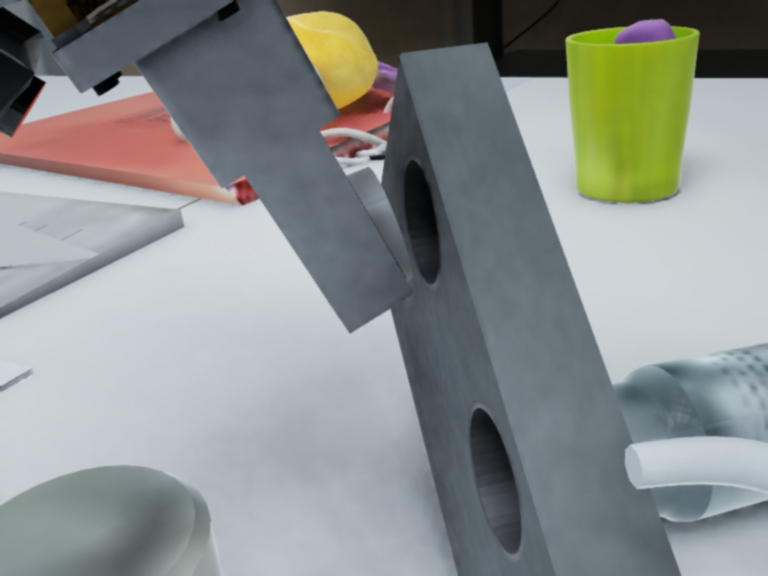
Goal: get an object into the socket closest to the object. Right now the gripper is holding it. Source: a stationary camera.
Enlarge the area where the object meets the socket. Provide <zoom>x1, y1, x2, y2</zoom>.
<zoom>300, 80, 560, 340</zoom>
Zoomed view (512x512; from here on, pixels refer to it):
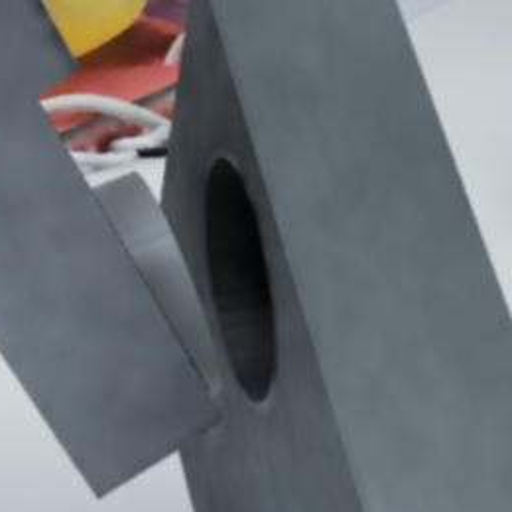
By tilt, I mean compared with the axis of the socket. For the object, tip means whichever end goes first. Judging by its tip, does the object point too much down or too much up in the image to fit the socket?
up
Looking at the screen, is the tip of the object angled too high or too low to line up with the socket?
Too high
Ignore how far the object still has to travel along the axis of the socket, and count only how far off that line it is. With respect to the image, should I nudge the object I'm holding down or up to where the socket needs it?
down
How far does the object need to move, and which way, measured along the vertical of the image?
0.9 mm toward the bottom
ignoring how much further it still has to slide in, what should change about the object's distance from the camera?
make it closer
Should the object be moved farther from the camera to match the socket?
No
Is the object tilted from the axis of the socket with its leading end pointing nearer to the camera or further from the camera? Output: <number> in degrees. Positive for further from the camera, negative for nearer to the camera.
-4
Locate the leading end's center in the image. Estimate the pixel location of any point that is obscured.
(176, 282)
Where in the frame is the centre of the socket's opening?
(237, 281)
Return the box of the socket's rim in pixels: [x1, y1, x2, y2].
[206, 157, 273, 403]
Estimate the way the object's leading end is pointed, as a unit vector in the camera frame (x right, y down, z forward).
[0.93, -0.37, 0.08]
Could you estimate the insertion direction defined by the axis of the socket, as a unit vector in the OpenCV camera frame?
[0.97, -0.17, 0.17]
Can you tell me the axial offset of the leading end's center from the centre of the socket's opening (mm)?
6.2 mm
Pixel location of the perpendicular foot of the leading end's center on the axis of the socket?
(183, 290)
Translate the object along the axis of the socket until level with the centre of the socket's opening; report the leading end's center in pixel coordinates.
(230, 274)
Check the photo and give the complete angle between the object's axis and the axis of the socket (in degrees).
13°
